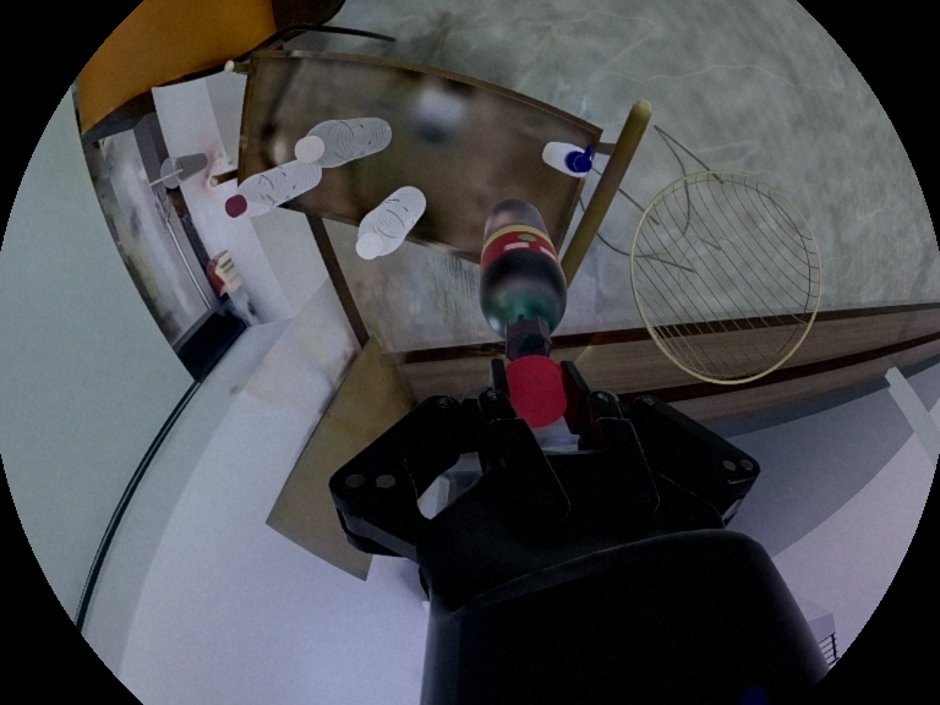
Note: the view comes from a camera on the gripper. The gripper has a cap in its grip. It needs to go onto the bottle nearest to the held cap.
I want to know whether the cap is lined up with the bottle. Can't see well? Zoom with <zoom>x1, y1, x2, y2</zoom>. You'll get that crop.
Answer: <zoom>470, 310, 620, 460</zoom>
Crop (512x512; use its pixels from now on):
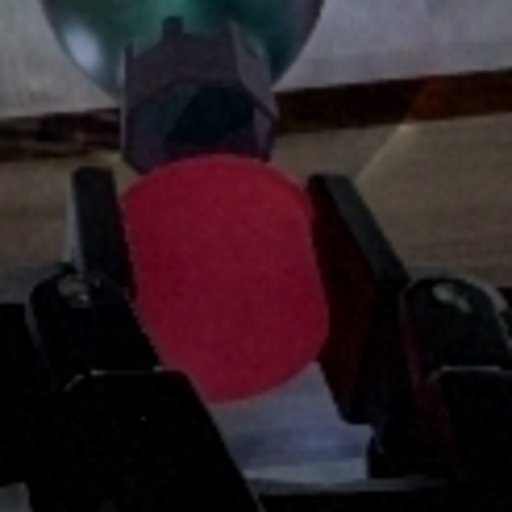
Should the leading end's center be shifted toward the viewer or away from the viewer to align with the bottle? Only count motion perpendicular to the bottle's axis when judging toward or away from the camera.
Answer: toward
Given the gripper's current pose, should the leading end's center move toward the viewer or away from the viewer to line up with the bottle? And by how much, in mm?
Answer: 4.9 mm toward
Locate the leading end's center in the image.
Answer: (208,237)
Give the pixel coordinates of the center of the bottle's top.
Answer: (198,140)
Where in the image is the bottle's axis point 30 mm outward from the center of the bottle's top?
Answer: (212,277)
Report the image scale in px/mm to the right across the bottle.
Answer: 6.3
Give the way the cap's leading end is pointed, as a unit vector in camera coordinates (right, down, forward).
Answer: [0.03, -0.63, 0.77]
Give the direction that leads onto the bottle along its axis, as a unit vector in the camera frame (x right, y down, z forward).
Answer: [0.07, -0.64, 0.77]
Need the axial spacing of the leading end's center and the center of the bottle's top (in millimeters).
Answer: 17.1
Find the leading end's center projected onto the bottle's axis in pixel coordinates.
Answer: (206,213)
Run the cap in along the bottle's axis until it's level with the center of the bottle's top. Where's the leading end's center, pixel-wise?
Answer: (201,163)
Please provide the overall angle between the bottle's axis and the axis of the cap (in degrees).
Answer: 2
